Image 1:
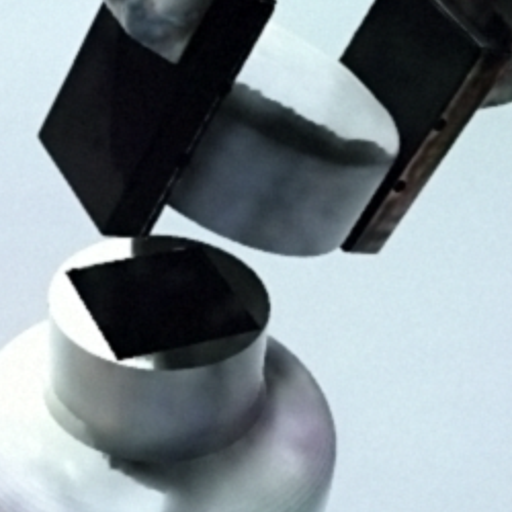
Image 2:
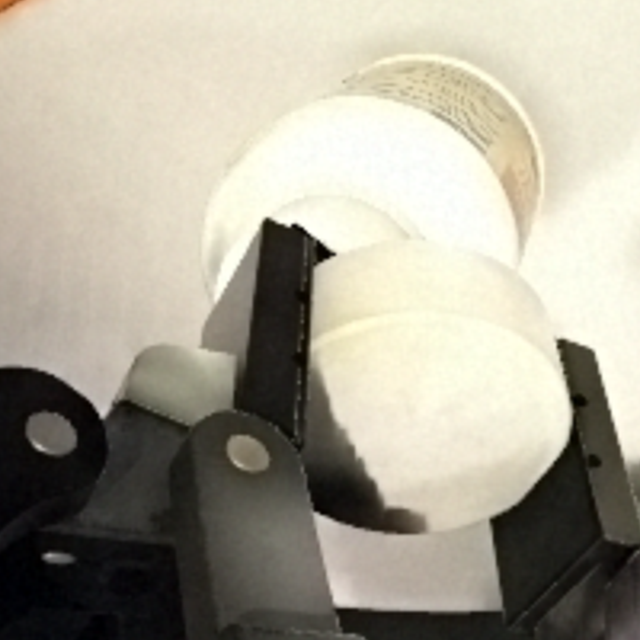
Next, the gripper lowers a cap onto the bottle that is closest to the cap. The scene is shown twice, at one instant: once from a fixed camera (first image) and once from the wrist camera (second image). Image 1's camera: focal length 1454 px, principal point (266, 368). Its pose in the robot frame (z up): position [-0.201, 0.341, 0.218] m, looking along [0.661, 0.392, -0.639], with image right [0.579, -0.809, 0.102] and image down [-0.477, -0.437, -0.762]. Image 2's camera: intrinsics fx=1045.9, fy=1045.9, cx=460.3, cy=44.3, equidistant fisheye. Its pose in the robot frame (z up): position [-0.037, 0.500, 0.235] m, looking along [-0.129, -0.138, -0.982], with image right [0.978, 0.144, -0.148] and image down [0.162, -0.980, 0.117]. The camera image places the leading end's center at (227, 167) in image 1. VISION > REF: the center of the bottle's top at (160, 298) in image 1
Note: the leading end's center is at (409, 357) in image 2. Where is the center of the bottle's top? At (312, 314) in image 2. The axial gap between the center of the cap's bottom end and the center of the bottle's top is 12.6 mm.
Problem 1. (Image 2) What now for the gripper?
Swing the cap's back end 13° left and 17° up in the image, pivoting on its leading end. Shift the cap 17 mm left. Then slide it straight on.
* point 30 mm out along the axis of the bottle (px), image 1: (173, 109)
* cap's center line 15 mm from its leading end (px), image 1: (276, 79)
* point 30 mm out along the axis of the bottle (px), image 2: (244, 400)
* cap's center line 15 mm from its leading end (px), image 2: (415, 435)
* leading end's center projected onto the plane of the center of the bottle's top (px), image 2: (426, 323)
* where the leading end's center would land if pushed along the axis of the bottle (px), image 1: (220, 239)
